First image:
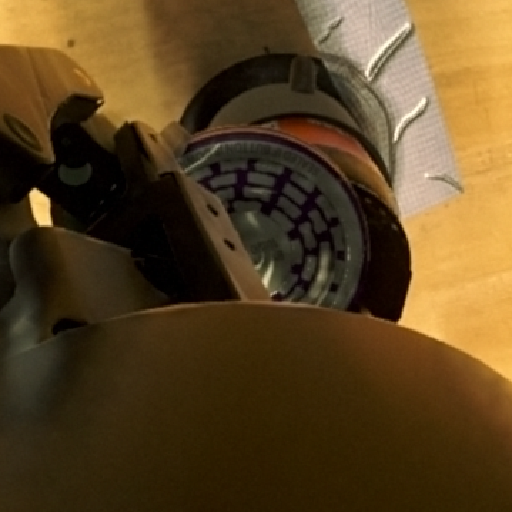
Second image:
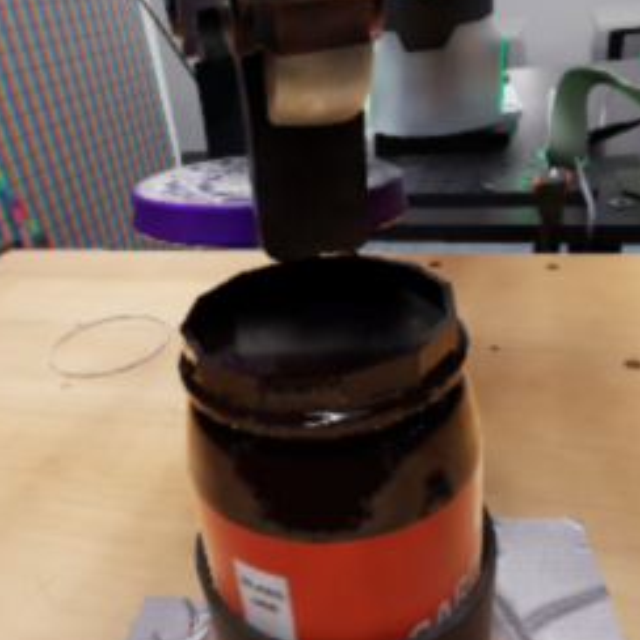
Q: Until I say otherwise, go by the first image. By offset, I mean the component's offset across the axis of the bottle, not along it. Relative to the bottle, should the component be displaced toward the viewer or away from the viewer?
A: Away from the viewer
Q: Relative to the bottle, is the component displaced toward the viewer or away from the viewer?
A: Toward the viewer
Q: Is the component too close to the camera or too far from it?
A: Too close
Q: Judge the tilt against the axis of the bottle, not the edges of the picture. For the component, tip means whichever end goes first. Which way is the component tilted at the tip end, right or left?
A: Left
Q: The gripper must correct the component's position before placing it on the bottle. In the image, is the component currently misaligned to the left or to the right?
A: To the left
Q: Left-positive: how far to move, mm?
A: -18 mm
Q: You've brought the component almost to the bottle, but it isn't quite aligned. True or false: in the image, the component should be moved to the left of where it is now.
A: False
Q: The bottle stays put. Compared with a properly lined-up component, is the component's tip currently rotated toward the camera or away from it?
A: The tip is rotated 6° away from the camera.
